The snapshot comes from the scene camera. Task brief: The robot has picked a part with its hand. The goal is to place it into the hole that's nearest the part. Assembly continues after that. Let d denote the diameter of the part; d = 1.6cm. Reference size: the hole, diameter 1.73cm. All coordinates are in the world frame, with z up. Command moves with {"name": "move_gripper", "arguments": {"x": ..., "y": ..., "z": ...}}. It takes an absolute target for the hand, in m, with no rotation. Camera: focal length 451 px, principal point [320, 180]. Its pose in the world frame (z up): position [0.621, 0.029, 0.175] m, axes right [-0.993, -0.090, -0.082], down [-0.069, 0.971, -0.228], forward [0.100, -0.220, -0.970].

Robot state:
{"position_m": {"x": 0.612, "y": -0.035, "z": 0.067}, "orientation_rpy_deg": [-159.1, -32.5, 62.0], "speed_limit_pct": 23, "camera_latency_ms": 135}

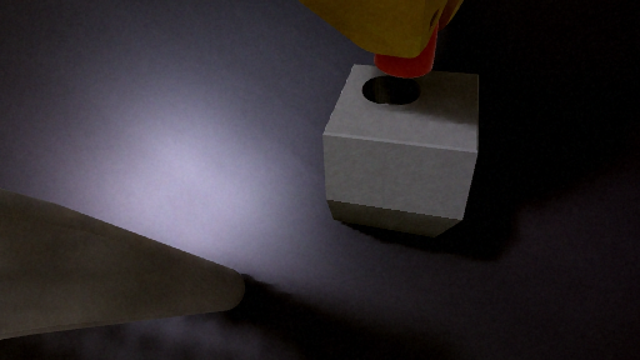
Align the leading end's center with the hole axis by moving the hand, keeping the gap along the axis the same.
{"name": "move_gripper", "arguments": {"x": 0.615, "y": -0.038, "z": 0.065}}
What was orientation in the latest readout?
[-159.1, -32.5, 62.0]
